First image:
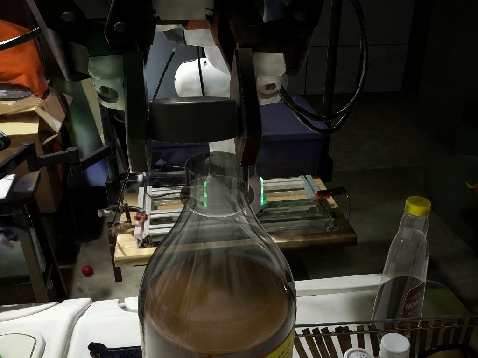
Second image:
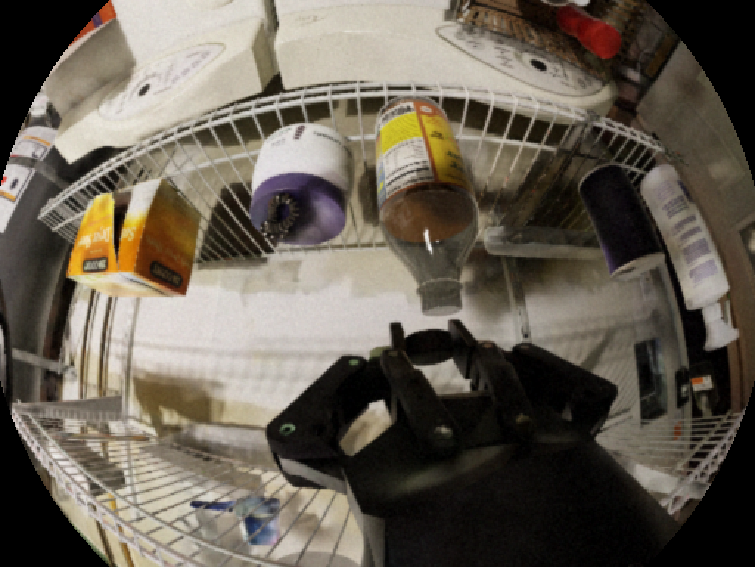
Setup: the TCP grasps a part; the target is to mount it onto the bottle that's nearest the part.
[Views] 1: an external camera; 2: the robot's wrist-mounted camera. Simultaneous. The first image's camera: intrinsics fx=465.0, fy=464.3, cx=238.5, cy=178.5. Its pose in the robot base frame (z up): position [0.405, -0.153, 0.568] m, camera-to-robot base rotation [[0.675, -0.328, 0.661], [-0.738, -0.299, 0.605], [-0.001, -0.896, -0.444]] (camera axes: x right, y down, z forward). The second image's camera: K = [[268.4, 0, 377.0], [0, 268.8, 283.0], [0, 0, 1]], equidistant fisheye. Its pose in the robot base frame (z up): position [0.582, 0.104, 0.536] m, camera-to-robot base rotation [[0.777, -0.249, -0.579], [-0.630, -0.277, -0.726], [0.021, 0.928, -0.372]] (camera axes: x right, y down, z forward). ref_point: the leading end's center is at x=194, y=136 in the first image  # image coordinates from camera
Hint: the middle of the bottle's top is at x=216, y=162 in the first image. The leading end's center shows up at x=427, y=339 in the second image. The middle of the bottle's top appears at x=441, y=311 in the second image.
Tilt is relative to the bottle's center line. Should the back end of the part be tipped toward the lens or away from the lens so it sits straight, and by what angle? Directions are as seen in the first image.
Toward the lens, 12°
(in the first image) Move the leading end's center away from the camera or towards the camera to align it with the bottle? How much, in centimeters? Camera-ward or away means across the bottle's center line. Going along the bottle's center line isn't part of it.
away, 0.91 cm
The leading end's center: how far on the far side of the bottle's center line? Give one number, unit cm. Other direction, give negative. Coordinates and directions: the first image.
-0.91
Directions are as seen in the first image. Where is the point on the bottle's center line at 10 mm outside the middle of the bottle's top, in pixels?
x=215, y=138
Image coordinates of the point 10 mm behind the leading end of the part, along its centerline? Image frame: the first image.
x=193, y=107
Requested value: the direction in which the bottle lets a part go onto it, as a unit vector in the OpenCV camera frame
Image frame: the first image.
[0.00, 0.90, 0.44]
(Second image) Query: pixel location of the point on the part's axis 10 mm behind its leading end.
x=429, y=354
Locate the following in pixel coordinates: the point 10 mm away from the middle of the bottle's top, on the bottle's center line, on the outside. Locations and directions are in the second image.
x=443, y=328
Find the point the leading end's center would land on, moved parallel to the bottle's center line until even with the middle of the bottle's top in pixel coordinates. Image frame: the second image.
x=425, y=316
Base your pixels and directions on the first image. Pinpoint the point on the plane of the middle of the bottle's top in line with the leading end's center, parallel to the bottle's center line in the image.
x=195, y=173
